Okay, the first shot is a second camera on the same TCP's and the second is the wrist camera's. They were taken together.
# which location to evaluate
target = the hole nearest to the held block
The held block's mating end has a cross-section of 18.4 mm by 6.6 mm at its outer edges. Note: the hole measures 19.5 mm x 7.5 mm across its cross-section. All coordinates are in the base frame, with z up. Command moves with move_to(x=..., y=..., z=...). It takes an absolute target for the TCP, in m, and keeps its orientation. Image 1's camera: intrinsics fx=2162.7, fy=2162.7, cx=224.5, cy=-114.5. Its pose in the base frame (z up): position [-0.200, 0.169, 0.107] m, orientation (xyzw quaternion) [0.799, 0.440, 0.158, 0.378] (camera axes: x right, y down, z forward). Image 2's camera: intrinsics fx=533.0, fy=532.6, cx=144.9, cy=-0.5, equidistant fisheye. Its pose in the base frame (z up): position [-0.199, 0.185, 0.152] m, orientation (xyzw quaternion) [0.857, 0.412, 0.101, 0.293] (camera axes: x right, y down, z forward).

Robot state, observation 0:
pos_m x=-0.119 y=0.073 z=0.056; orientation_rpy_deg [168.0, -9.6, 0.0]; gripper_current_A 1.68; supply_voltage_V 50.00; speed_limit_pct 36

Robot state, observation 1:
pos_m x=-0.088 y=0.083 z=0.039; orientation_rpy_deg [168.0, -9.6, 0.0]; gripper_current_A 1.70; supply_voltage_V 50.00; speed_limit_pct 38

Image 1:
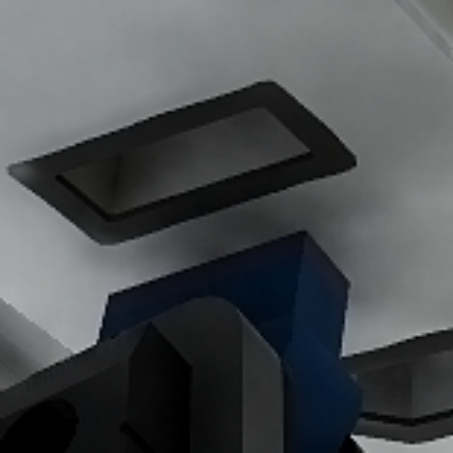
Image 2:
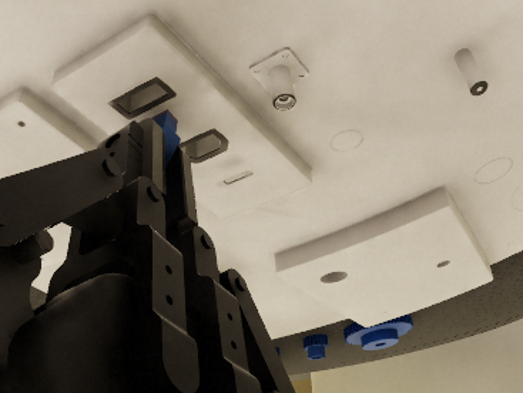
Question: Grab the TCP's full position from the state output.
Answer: x=-0.088 y=0.083 z=0.039
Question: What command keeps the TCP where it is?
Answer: move_to(x=-0.088, y=0.083, z=0.039)
